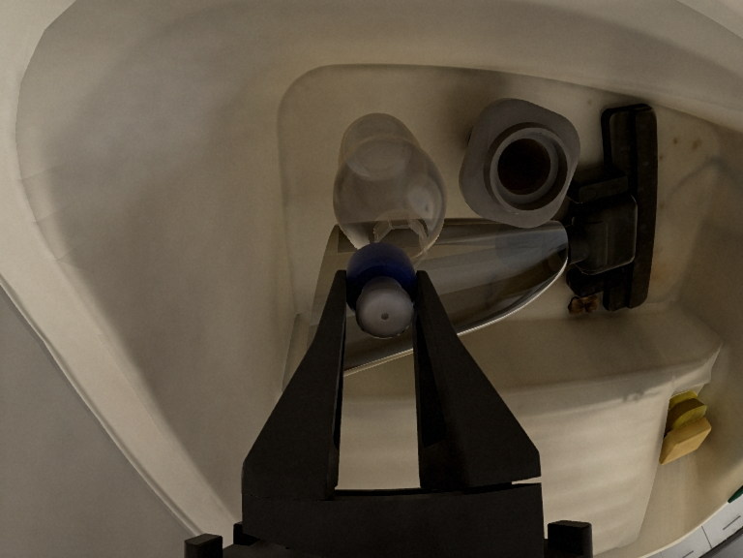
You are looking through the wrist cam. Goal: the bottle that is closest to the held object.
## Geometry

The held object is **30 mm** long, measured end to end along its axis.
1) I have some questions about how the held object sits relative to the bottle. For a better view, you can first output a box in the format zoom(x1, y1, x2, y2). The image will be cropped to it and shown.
zoom(290, 200, 470, 380)
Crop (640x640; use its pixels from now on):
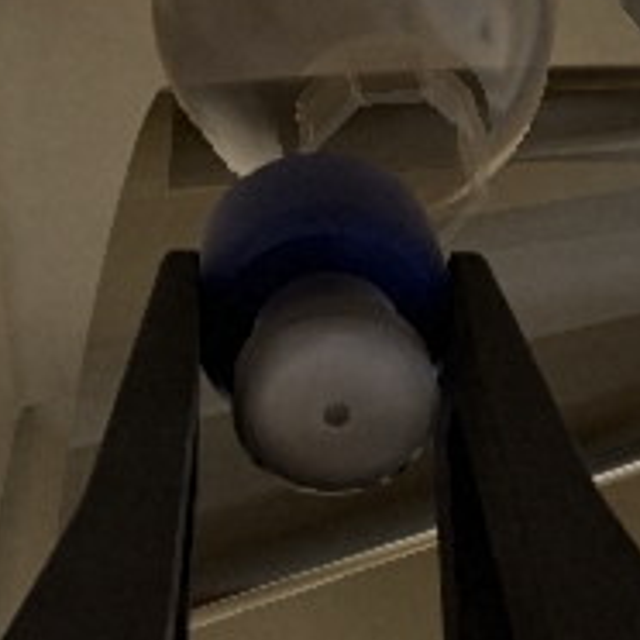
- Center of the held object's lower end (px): (317, 267)
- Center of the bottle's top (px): (396, 175)
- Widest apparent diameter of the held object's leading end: 245 px
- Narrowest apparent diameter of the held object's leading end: 220 px
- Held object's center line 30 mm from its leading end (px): (336, 415)
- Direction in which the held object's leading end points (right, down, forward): [-0.04, -0.44, 0.90]
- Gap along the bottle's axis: 3.3 mm
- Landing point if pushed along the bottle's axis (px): (316, 252)

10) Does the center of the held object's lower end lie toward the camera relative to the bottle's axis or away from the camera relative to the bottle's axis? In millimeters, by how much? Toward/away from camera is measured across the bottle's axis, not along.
Away, 7.7 mm

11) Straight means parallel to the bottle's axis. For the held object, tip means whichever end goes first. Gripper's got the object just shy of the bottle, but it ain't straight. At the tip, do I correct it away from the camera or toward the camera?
Toward

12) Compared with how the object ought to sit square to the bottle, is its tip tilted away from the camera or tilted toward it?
Away from the camera

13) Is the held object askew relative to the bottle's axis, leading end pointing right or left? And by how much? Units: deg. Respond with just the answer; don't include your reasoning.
Left, 1 degree
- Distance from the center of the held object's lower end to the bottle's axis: 12.5 mm
